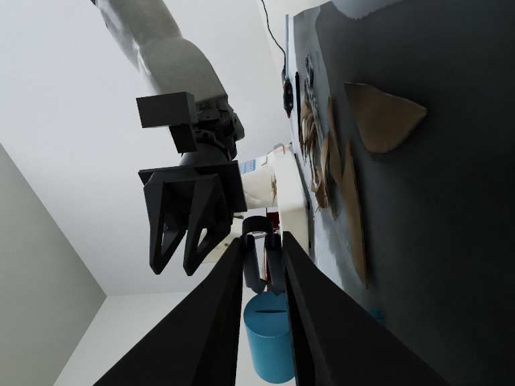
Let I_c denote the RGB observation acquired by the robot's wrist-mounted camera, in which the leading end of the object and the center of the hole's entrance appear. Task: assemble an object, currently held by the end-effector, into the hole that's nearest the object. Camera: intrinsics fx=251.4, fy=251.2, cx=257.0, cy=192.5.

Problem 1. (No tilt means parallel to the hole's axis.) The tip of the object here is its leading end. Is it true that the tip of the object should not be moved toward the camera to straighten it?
No
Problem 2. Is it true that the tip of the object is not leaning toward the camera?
Yes
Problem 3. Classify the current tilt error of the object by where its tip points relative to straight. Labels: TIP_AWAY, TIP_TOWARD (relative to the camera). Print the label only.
TIP_AWAY
